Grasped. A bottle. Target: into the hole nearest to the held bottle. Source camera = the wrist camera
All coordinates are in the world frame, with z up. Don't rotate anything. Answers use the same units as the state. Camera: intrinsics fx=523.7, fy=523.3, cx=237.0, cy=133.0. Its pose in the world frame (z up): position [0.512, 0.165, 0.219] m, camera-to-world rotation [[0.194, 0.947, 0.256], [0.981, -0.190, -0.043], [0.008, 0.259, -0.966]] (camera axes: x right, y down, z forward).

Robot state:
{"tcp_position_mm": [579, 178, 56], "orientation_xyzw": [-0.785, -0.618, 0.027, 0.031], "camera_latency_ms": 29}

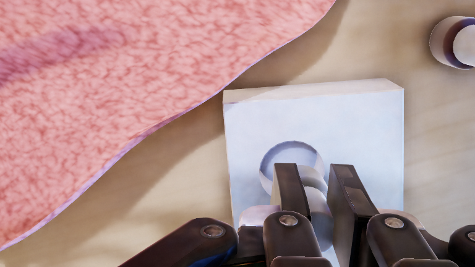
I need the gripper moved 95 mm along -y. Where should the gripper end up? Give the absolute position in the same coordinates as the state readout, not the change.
[579, 83, 56]
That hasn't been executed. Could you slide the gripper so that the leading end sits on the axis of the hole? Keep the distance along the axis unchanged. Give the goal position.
[573, 176, 56]
